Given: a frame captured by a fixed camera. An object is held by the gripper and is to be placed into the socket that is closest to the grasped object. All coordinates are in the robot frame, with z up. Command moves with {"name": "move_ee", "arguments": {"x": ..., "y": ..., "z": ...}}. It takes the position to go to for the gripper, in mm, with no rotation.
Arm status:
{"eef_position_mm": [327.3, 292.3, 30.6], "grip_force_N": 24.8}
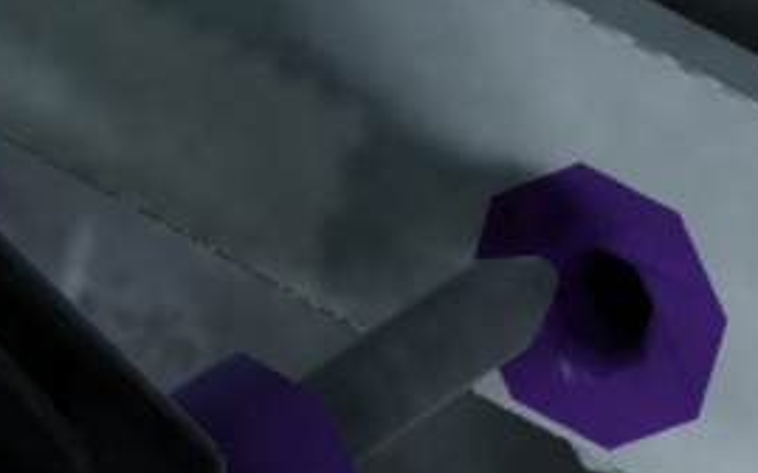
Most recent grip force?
24.8 N
